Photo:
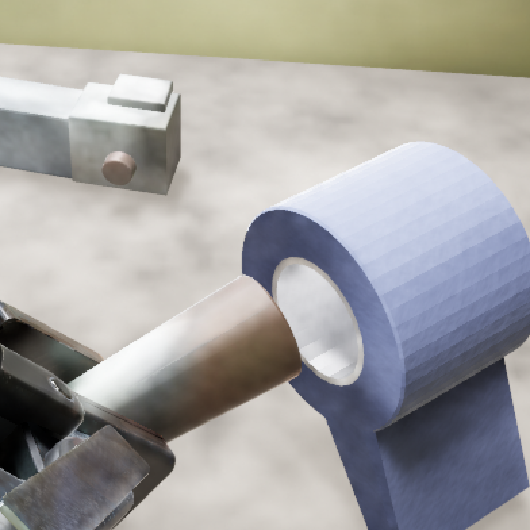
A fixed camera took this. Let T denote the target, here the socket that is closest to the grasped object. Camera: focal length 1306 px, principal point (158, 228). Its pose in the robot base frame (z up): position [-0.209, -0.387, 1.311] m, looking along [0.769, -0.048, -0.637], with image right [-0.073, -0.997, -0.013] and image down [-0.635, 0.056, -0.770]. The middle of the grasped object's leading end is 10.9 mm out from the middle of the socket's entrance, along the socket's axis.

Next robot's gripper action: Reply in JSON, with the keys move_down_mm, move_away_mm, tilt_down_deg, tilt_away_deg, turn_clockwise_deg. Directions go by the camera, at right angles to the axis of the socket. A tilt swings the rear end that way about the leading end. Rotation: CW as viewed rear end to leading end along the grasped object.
{"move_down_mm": 3.7, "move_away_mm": 2.2, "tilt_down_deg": -2, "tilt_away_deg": -12, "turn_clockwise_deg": 0}
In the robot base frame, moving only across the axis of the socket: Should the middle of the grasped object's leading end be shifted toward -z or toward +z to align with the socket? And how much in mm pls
-z, 4.0 mm
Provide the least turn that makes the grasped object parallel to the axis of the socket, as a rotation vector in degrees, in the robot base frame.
[9, 5, 5]
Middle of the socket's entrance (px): (316, 321)
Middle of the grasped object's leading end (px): (270, 324)
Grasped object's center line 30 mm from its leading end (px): (141, 398)
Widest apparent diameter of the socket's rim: 126 px
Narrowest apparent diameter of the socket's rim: 63 px
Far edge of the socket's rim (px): (289, 335)
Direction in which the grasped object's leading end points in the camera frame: [0.85, -0.46, 0.25]
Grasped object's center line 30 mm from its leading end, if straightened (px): (147, 389)
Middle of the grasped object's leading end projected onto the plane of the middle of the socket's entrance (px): (312, 302)
